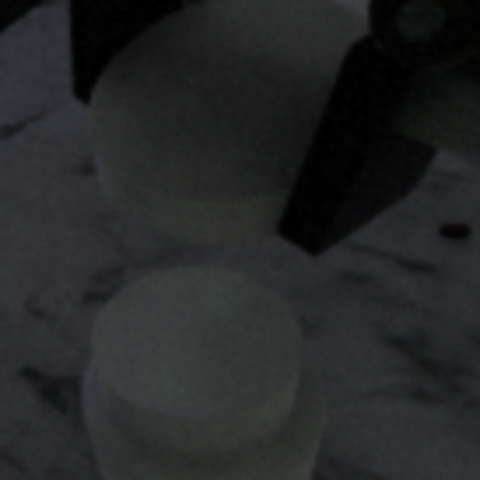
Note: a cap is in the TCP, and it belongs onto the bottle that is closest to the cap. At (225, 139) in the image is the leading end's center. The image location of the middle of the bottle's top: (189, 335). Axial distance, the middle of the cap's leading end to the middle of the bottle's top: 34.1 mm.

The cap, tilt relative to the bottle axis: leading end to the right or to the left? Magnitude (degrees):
left, 1°
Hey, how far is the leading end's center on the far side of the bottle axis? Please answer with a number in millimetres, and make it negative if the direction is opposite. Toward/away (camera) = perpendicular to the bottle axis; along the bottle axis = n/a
21.4
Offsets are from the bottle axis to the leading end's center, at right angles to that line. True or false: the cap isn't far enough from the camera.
False
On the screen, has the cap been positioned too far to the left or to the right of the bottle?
It has been positioned too far to the right.
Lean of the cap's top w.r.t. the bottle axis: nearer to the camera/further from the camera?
nearer
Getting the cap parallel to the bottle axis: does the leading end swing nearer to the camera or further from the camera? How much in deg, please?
nearer, 13°
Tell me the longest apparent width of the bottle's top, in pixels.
212 px
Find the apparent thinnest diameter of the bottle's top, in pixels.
154 px
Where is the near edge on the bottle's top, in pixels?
(190, 419)
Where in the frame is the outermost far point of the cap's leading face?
(221, 47)
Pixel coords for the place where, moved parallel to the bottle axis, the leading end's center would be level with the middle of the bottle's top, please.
(225, 259)
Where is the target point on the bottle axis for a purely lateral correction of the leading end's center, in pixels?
(182, 223)
